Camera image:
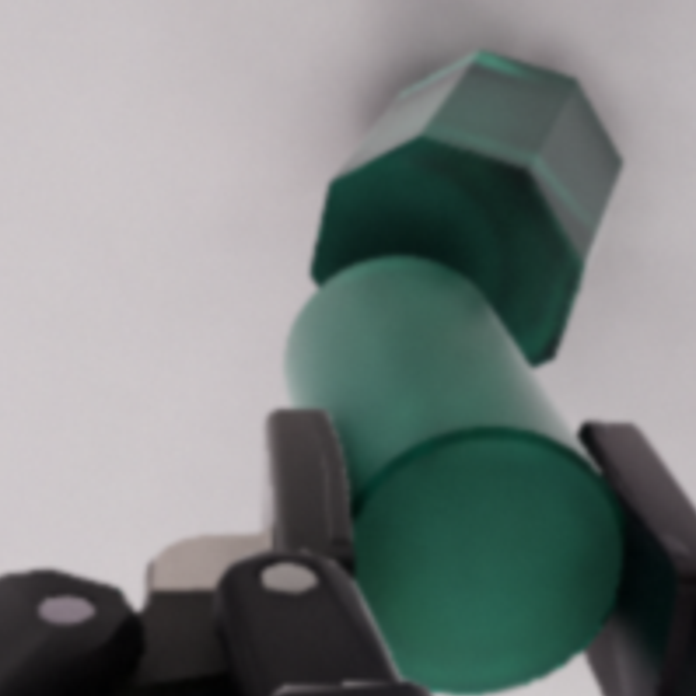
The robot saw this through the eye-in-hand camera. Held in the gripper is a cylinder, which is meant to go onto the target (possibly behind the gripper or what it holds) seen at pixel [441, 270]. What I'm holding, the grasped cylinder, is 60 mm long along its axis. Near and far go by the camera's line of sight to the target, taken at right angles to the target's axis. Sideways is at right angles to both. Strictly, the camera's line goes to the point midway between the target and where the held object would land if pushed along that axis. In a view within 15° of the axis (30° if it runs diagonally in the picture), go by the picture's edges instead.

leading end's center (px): (392, 360)
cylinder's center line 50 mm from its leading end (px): (459, 507)
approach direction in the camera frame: [0.37, -0.49, 0.79]
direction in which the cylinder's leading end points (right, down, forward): [-0.03, -0.34, 0.94]
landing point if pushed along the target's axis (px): (426, 302)
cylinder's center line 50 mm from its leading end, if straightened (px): (268, 574)

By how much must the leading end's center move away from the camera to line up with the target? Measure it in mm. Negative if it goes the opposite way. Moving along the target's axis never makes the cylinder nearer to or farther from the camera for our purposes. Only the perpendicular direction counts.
-5.6

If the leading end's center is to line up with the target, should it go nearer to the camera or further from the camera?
nearer

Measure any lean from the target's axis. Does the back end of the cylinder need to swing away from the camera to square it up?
Yes

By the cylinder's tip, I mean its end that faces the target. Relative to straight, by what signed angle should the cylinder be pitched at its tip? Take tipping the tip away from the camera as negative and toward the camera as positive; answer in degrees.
+21°

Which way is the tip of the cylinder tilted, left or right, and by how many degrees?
Left, 16 degrees
